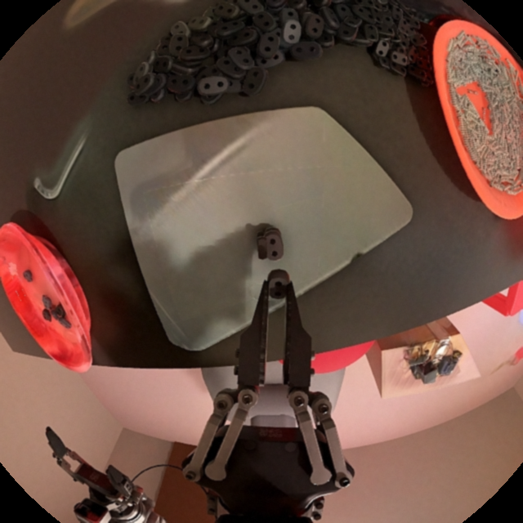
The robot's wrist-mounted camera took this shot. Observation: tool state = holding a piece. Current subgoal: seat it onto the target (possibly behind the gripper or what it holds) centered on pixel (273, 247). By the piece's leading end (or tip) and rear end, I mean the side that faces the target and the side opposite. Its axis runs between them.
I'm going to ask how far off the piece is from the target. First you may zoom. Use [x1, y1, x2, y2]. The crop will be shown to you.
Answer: [230, 220, 340, 330]
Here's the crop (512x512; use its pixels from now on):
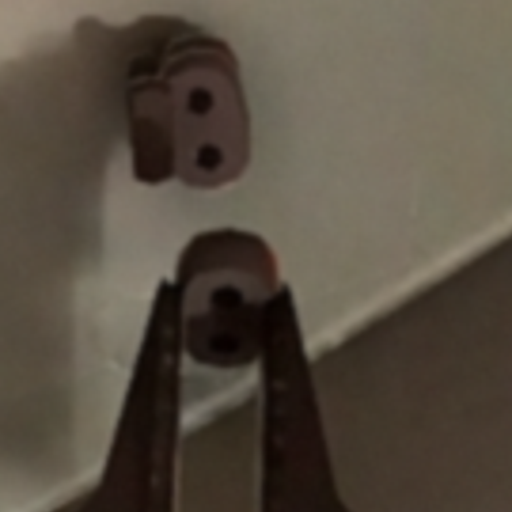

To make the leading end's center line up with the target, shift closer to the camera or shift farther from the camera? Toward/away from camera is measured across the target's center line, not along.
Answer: Closer

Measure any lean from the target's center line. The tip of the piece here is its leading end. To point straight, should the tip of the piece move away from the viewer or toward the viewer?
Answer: away

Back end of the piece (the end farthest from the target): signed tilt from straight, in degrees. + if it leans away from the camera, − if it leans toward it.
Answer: 19°

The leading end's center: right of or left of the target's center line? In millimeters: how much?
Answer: 3.3 mm right

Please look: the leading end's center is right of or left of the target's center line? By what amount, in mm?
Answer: 3.3 mm right

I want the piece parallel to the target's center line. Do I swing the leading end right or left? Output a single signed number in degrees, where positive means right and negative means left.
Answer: -1
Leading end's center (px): (226, 280)
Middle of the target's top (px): (203, 128)
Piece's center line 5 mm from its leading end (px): (226, 308)
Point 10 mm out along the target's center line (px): (203, 152)
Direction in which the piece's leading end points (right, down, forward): [0.07, -0.67, 0.74]
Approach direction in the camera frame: [0.06, -0.39, 0.92]
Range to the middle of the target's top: 15.7 cm
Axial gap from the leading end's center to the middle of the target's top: 25.2 mm
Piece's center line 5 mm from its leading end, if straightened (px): (227, 298)
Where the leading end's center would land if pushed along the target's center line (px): (225, 203)
